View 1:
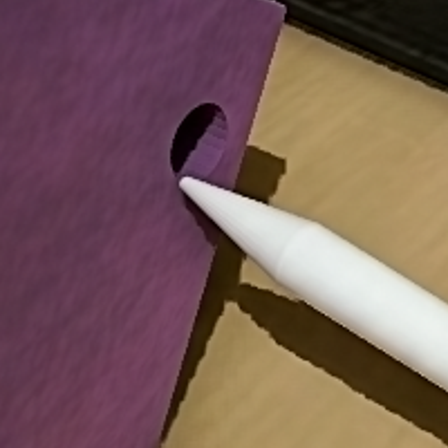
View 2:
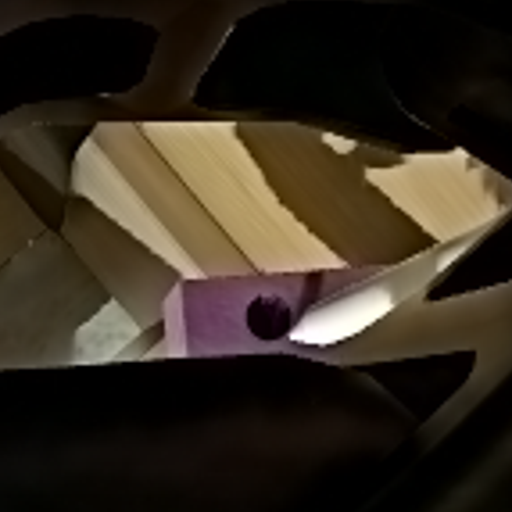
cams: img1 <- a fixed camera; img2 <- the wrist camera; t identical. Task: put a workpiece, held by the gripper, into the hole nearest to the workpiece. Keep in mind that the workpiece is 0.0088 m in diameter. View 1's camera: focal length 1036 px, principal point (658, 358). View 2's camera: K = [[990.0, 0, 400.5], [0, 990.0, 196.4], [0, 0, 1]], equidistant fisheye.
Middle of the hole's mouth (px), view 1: (200, 143)
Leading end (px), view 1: (182, 181)
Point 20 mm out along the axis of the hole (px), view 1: (340, 203)
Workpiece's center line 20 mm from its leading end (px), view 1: (320, 267)
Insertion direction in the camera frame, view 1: [-0.91, -0.39, 0.12]
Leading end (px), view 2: (291, 336)
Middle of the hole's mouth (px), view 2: (269, 317)
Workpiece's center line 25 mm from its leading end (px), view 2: (337, 316)
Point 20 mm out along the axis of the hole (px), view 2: (288, 306)
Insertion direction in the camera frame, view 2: [-0.33, 0.23, 0.92]
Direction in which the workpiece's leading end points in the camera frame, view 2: [-0.47, 0.28, 0.84]
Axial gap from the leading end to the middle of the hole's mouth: 2 mm
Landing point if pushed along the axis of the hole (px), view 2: (289, 337)
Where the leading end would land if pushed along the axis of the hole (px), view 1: (165, 174)
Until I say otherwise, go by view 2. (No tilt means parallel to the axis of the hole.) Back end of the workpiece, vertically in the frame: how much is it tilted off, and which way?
4.1°, up
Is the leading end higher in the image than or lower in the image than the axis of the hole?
Lower
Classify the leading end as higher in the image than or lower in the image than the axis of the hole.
Lower
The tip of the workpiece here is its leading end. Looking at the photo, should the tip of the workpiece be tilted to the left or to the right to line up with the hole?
To the right.
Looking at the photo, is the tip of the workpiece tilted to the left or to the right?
To the left.
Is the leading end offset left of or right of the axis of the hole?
Right
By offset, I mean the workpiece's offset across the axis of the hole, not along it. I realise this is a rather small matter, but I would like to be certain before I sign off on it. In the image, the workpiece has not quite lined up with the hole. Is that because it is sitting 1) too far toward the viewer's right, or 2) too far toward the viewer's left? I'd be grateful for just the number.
1
